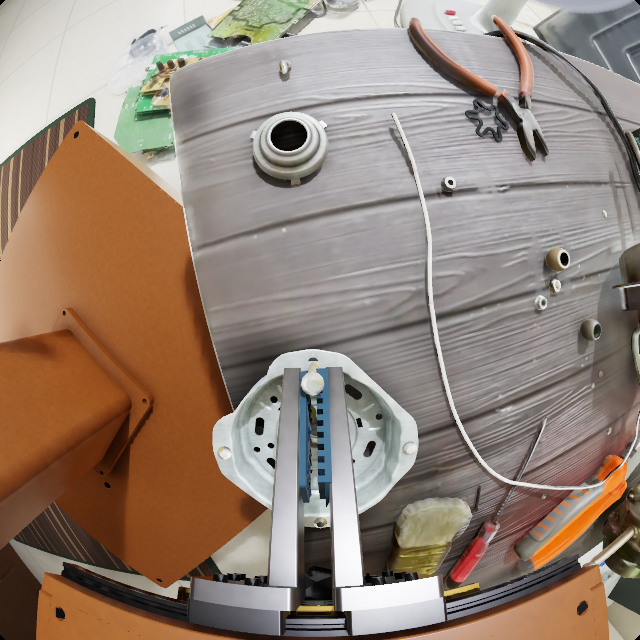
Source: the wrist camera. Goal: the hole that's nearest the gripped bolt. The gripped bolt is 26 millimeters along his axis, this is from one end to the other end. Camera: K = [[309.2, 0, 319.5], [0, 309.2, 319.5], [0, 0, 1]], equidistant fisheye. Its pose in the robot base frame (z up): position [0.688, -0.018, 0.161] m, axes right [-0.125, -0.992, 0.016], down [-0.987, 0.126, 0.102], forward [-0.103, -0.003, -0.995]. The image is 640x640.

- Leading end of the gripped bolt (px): [314, 366]
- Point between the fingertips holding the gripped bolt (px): [314, 387]
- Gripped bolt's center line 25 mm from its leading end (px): [312, 384]
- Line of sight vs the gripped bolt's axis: 13.1°
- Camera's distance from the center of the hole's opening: 13.6 cm
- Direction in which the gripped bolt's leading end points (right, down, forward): [0.00, -0.08, 1.00]
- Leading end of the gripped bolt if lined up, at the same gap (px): [312, 370]
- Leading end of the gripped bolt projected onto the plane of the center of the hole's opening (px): [314, 358]
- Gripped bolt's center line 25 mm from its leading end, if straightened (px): [313, 386]
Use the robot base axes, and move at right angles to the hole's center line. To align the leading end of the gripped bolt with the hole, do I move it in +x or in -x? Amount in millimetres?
-x, 2 mm
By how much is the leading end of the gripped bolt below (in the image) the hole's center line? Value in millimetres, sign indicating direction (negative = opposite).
-2
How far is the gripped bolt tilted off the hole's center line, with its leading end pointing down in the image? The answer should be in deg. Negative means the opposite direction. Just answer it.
1.5
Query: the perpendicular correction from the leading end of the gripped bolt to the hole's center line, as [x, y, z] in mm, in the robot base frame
[-1.5, 0.7, 0.0]
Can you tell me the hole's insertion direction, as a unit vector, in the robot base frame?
[0.00, 0.00, -1.00]
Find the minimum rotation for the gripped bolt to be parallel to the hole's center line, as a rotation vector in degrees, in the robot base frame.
[1, -2, 0]
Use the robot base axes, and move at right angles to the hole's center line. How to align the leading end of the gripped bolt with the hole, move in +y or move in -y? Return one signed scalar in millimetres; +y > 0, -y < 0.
1
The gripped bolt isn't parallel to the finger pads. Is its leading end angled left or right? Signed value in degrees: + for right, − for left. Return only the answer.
0.0
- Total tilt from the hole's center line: 1.8°
